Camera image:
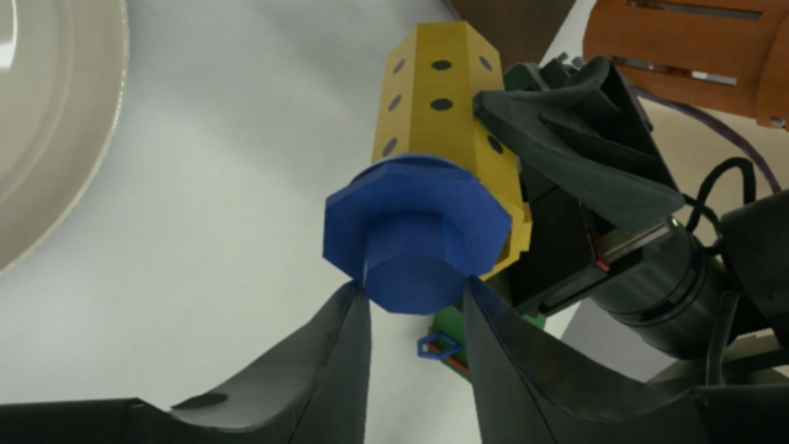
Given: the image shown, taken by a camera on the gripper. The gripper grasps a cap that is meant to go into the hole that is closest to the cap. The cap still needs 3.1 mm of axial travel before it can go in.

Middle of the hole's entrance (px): (442, 238)
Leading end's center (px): (412, 200)
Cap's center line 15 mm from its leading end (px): (413, 242)
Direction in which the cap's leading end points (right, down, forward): [0.00, -0.75, 0.67]
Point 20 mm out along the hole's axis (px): (442, 290)
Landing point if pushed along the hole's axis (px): (413, 192)
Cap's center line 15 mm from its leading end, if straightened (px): (410, 239)
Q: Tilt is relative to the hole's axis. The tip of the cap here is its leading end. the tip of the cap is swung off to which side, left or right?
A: left
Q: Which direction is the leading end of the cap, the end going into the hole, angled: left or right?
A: left
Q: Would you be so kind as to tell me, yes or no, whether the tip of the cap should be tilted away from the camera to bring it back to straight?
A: Yes
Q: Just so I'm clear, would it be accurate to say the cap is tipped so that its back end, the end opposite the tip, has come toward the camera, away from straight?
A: No
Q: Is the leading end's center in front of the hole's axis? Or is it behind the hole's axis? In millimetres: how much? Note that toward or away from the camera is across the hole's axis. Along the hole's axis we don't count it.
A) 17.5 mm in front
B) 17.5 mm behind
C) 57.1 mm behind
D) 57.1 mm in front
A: A
